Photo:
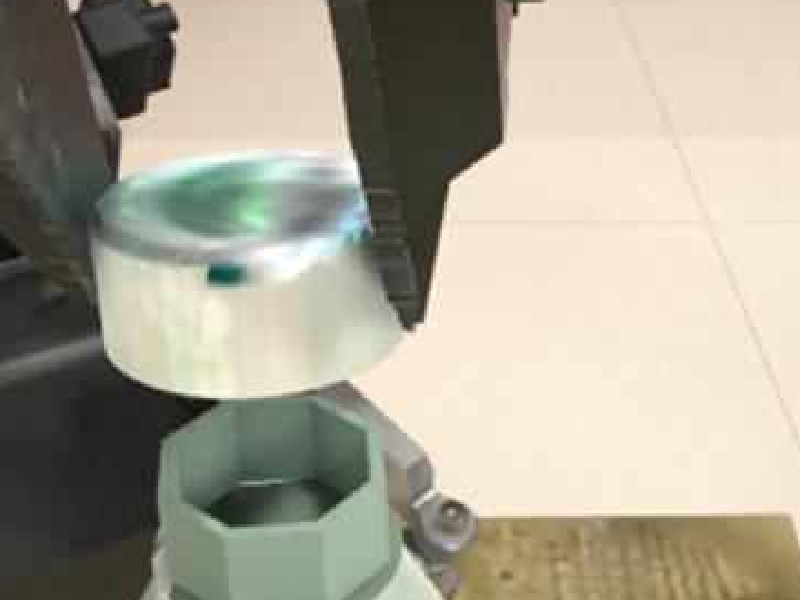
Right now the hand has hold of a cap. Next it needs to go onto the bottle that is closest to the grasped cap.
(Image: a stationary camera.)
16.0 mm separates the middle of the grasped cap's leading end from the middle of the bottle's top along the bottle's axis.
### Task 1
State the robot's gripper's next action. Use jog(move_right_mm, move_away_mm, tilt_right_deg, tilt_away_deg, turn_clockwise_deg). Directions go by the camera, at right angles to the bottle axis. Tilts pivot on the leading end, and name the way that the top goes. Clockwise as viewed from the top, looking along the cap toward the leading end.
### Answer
jog(0.3, -0.6, 0, -9, 0)
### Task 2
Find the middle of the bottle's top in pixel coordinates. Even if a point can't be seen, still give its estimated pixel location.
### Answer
(272, 460)
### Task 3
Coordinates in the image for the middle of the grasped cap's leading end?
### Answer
(258, 331)
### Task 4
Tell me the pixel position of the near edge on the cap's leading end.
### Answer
(264, 402)
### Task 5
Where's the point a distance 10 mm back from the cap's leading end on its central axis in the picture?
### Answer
(251, 239)
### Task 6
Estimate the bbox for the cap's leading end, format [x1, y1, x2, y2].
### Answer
[106, 272, 406, 403]
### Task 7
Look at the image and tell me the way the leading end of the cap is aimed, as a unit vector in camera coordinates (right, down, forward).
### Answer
[0.01, 0.90, 0.43]
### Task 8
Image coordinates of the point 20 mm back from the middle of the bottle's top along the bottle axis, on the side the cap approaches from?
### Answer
(258, 301)
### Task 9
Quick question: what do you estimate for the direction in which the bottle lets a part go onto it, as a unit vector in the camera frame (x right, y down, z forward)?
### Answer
[-0.01, 0.83, 0.55]
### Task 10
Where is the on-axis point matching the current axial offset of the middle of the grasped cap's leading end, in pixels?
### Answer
(261, 335)
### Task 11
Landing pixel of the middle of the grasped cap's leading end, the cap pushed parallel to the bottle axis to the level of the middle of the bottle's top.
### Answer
(268, 456)
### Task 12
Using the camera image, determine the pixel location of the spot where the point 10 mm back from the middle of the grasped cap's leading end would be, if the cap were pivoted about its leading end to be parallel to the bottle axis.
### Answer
(251, 245)
